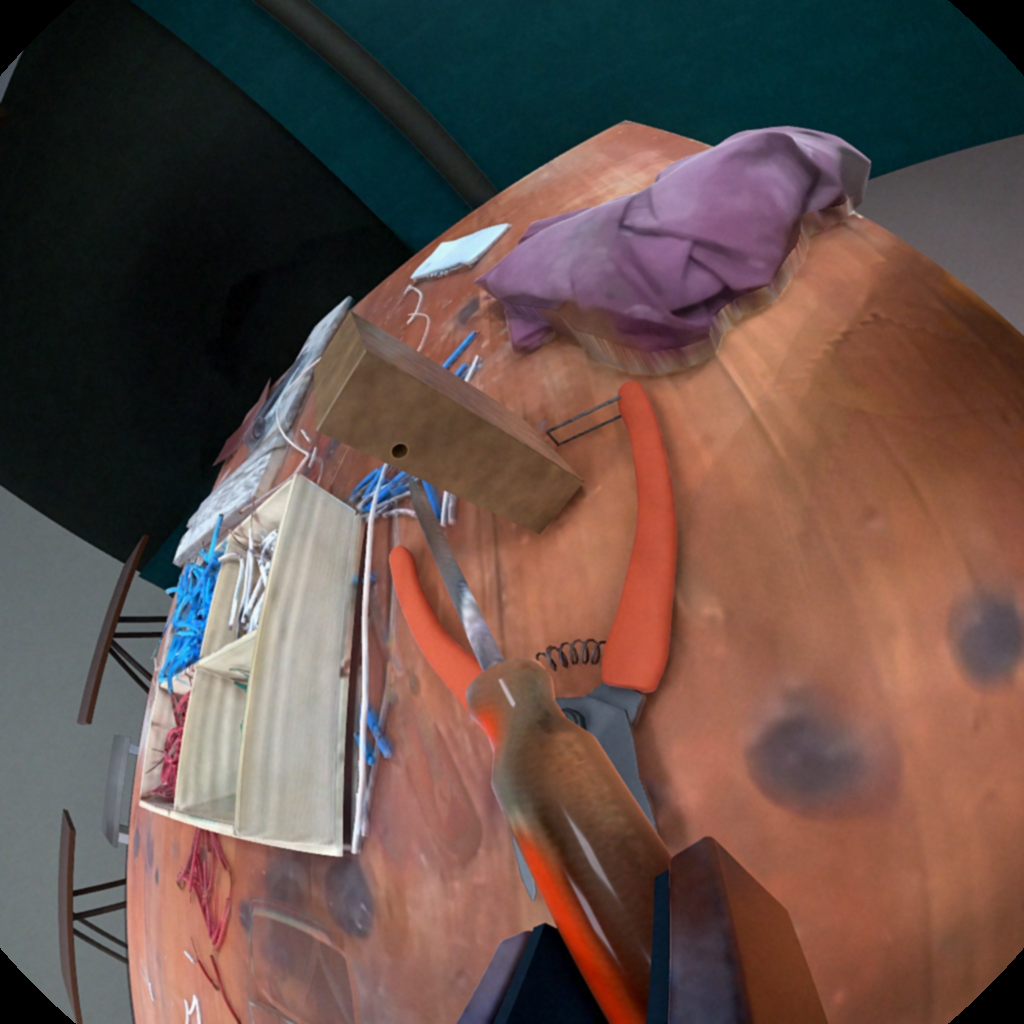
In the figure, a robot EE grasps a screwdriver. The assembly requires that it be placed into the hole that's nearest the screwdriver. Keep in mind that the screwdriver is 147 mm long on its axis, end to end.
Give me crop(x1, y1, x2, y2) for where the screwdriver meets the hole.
crop(320, 420, 510, 610)
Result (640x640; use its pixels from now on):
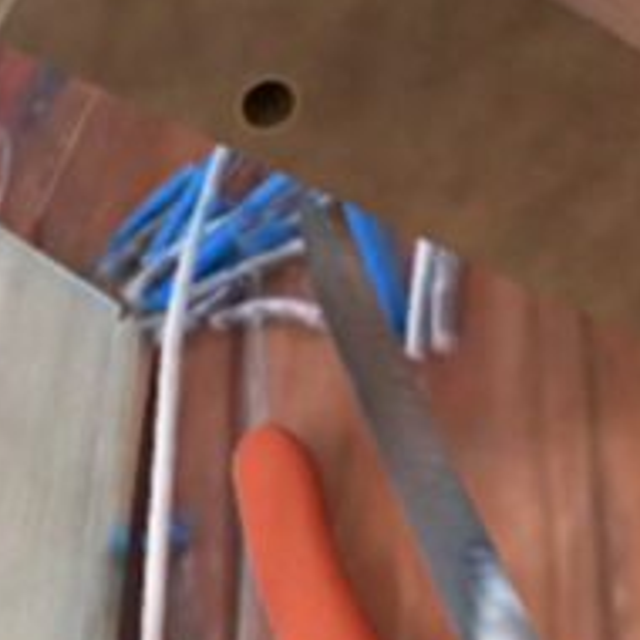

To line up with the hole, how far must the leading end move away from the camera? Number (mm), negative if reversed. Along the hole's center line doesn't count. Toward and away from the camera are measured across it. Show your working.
Leading end at (311,214), hole at (268,104)
Gap along the axis ≈ 22.4 mm
Pushed straight in, it lands at (262,90)
Its miss has a component of 15.7 px towards the camera
Scale that way ≈ 9.29 px/mm
Offset = 15.7 / 9.29 = 1.7 mm
So: 1.7

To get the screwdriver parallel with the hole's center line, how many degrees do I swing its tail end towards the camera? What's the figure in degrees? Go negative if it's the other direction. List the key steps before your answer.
If it were straight, the screwdriver would be seen about 34° from end-on
It's seen about 33° from end-on
Its tail end leans 34 - 33 = 1° towards the camera, so its leading end points away from the camera
So: -1

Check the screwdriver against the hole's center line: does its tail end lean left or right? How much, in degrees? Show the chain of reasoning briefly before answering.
Leading end at (311,214)
30 mm back along its center line: (412,441)
If it were straight, that would be at (408,447)
The difference has a component of 5.3 px right
At about 14.98 px/mm, that's 5.3 / 14.98 = 0.4 mm
Its tail end leans asin(0.4 / 30) = 1° that way, so its leading end points left
So: Right, 1 degree

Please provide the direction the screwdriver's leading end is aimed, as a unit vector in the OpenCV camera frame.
[-0.39, -0.55, 0.74]

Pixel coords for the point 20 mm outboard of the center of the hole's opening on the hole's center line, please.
(312,214)

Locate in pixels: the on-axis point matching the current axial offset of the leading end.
(318,229)

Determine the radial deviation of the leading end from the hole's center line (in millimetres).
1.7 mm
